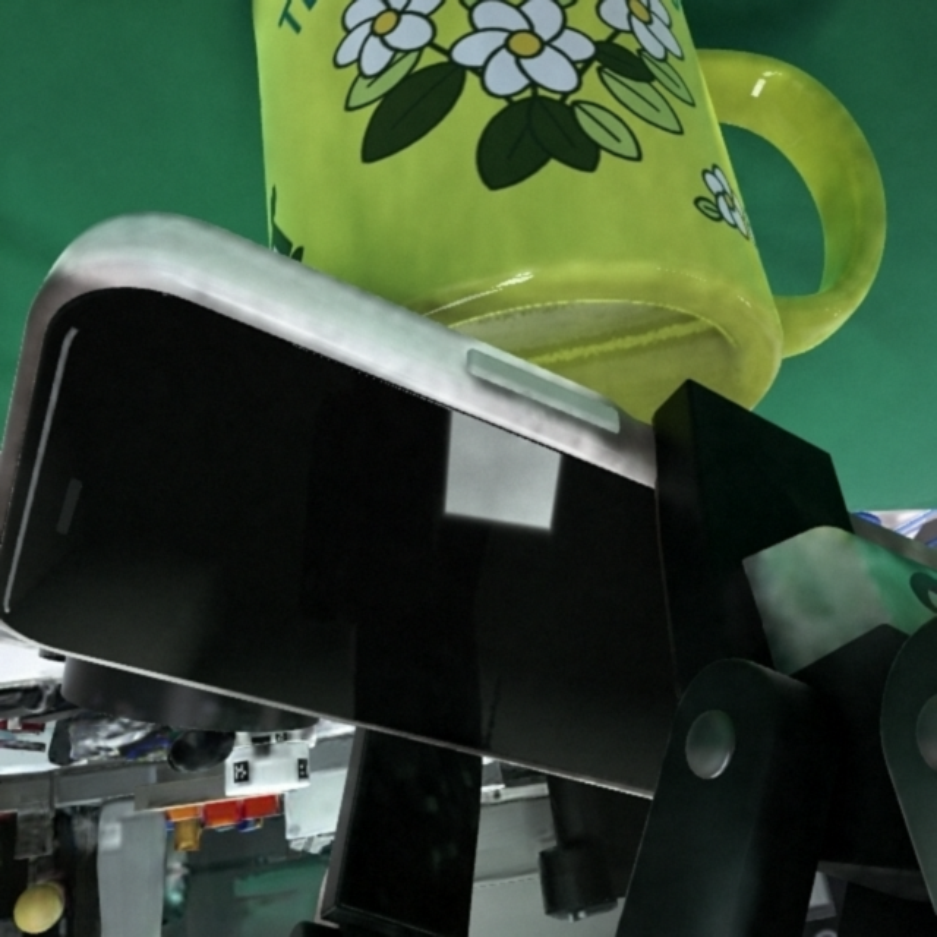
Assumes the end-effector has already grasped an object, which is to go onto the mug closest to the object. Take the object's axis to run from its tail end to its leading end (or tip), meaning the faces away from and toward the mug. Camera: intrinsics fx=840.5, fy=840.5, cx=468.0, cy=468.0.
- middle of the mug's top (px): (533, 423)
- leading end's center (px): (509, 570)
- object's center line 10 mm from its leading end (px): (510, 632)
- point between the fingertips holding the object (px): (551, 546)
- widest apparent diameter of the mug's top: 505 px
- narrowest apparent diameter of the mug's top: 221 px
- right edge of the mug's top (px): (780, 380)
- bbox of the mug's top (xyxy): [285, 273, 785, 511]
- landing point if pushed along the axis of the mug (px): (481, 396)
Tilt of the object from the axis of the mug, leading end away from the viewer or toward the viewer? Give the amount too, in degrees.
19.4 deg away
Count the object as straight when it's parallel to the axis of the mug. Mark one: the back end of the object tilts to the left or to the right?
left
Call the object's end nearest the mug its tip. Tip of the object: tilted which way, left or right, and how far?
6.1° to the right
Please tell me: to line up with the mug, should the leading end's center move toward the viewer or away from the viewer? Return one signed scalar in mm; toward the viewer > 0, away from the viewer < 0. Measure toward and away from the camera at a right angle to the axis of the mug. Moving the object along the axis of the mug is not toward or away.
-12.9
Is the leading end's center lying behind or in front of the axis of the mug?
in front
